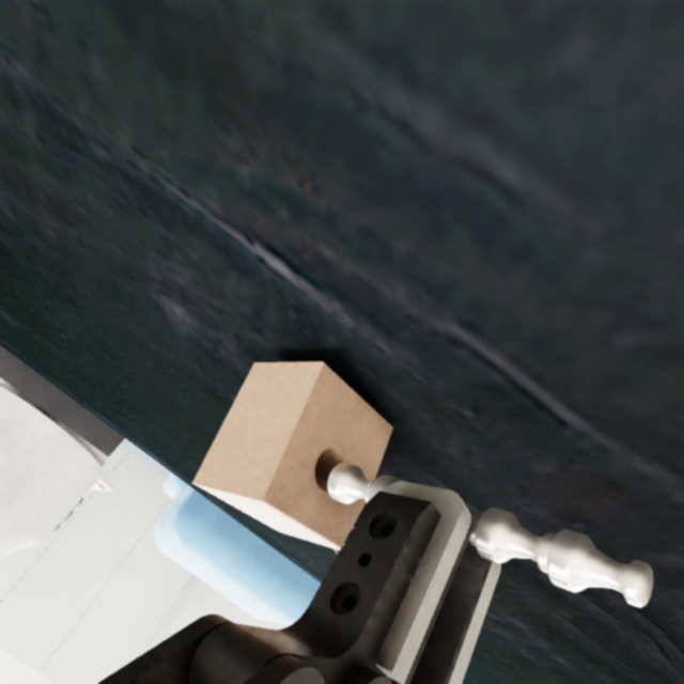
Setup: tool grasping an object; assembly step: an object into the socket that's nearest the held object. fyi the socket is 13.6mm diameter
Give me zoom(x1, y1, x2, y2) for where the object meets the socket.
zoom(240, 390, 410, 560)
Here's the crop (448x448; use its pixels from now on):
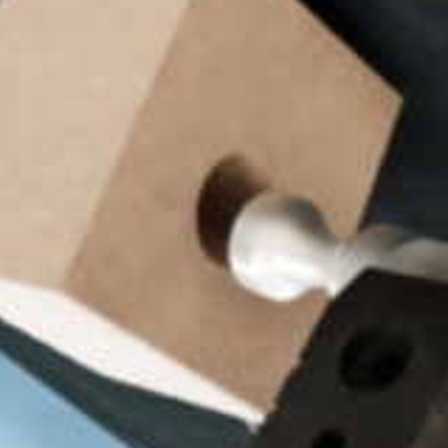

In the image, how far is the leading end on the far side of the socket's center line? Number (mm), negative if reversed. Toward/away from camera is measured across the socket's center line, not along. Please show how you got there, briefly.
Leading end at [265, 240], socket at [236, 209]
Gap along the axis ≈ 12.8 mm
Pushed straight in, it lands at [182, 224]
Its miss has a component of 49.7 px closer to the camera
Scale that way ≈ 5.83 px/mm
Offset = 49.7 / 5.83 = 8.5 mm
Final answer: -8.5

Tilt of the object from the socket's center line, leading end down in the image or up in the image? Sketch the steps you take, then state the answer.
Leading end at [265, 240]
10 mm back along its center line: [329, 262]
If it were straight, that would be at [336, 253]
The difference has a component of 9.7 px down in the image
At about 9.9 px/mm, that's 9.7 / 9.9 = 1.0 mm
Its rear end leans asin(1.0 / 10) = 6° that way, so its leading end points up in the image
Final answer: Up

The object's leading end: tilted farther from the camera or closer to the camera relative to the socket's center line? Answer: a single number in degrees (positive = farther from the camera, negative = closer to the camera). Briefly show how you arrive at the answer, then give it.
Leading end at [265, 240]
10 mm back along its center line: [329, 262]
If it were straight, that would be at [336, 253]
The difference has a component of 4.6 px closer to the camera
At about 5.96 px/mm, that's 4.6 / 5.96 = 0.8 mm
Its rear end leans asin(0.8 / 10) = 5° that way, so its leading end points farther from the camera
Final answer: 5

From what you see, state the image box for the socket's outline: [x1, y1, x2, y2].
[196, 152, 273, 268]

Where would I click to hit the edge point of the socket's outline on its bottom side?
[225, 268]

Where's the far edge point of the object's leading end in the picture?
[299, 246]

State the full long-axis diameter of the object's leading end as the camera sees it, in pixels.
103

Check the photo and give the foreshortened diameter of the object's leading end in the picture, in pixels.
71

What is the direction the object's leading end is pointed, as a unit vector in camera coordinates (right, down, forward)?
[-0.67, -0.04, 0.74]

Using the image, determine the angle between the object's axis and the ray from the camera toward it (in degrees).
45

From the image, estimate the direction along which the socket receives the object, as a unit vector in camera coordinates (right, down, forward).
[-0.74, 0.03, 0.67]

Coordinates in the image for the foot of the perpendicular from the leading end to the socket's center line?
[317, 224]
